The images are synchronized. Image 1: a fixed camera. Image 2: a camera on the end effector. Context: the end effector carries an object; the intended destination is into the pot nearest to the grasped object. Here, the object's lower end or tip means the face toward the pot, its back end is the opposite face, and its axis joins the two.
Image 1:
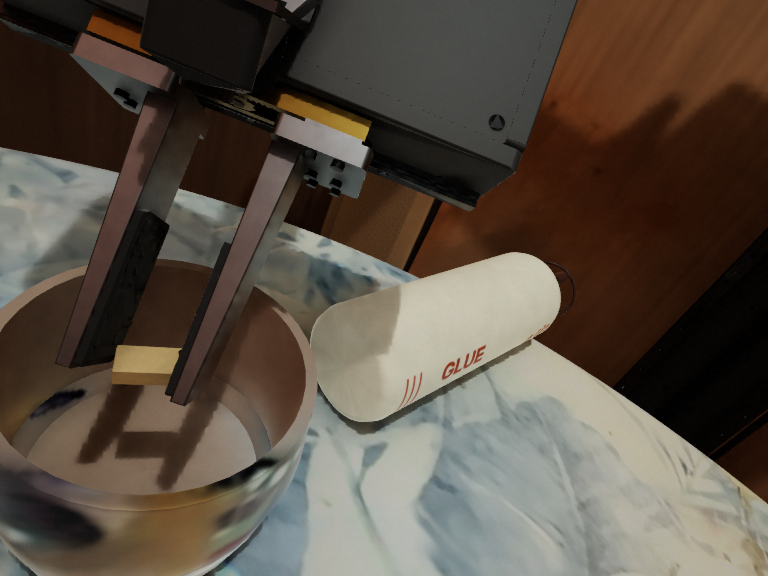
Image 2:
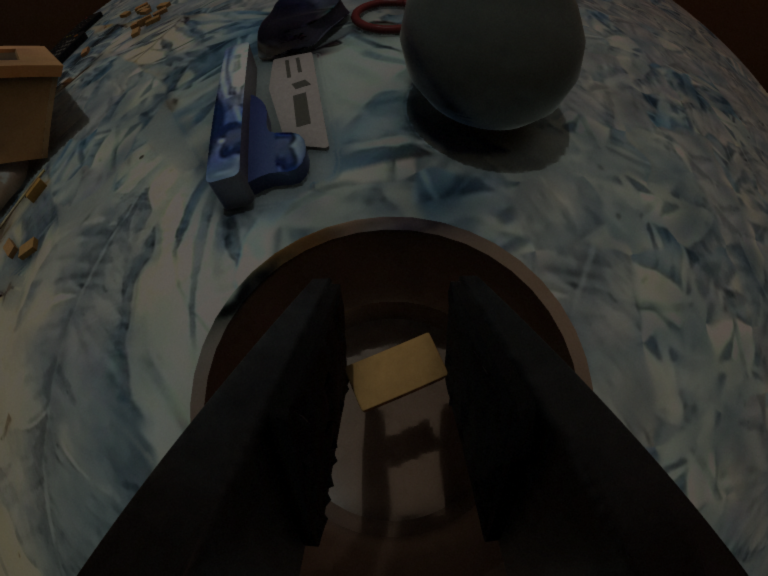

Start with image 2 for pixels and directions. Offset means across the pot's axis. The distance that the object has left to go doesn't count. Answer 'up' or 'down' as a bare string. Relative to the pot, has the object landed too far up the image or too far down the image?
up
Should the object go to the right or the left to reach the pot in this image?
The left
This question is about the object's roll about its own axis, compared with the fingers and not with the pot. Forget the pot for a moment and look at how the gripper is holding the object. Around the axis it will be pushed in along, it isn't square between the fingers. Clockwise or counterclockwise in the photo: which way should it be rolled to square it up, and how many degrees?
clockwise, 22 degrees
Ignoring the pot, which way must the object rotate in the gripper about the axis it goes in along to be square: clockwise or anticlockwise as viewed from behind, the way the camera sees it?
clockwise
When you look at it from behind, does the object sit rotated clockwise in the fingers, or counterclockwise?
counterclockwise
